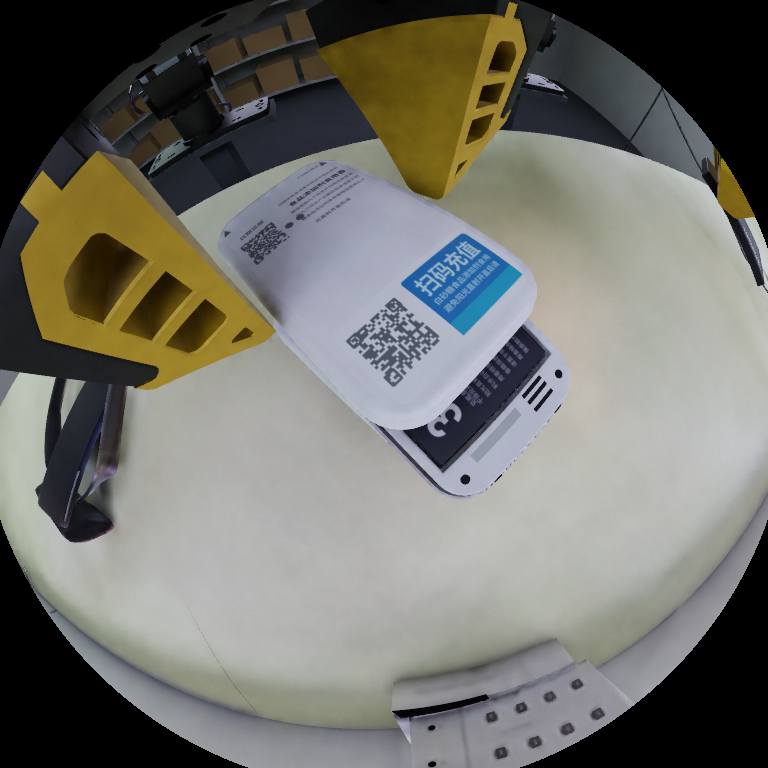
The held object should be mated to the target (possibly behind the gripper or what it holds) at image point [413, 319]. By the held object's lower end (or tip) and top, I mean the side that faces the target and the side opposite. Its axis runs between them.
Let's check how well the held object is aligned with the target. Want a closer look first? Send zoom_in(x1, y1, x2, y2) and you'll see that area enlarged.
zoom_in(130, 0, 600, 470)
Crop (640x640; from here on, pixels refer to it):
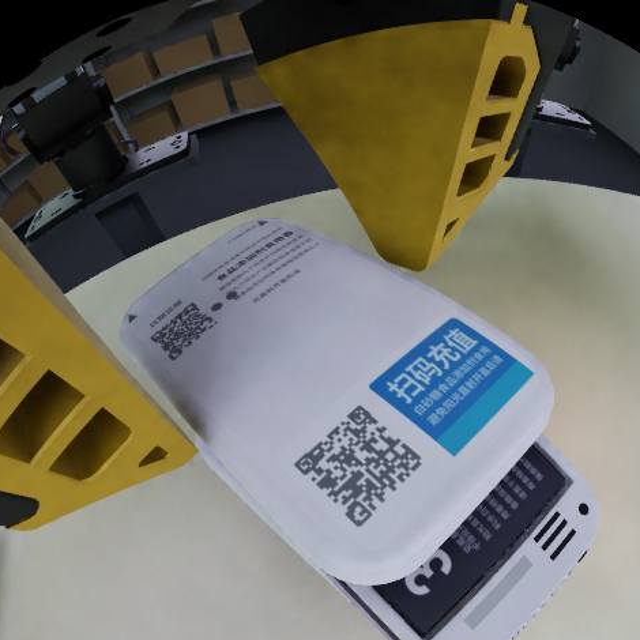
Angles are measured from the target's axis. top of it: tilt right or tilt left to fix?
right
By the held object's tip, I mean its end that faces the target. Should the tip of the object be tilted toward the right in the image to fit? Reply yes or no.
no
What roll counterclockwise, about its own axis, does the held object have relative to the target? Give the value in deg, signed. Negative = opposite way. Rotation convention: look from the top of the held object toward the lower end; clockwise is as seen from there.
1.2
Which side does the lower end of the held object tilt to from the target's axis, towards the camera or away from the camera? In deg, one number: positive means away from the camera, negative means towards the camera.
-5.4
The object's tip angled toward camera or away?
toward
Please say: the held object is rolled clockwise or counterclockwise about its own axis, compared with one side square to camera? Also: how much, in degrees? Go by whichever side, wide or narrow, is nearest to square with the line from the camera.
counterclockwise, 26.6°
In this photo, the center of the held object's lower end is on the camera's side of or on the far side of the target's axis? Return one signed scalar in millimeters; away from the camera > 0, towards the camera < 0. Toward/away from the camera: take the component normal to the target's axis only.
23.2
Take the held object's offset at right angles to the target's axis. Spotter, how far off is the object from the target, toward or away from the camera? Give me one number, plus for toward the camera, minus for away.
-23.2 mm
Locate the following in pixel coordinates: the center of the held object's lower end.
(297, 338)
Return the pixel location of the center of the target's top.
(386, 435)
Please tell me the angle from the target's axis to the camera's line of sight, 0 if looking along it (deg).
22.6°
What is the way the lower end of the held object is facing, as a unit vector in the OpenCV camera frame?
[0.12, 0.25, 0.96]
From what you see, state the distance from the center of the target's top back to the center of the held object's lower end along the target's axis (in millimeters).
8.7 mm
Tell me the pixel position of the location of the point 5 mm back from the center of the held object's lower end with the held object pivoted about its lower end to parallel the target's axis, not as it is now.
(292, 325)
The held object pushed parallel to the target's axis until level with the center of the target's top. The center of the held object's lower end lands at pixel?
(303, 359)
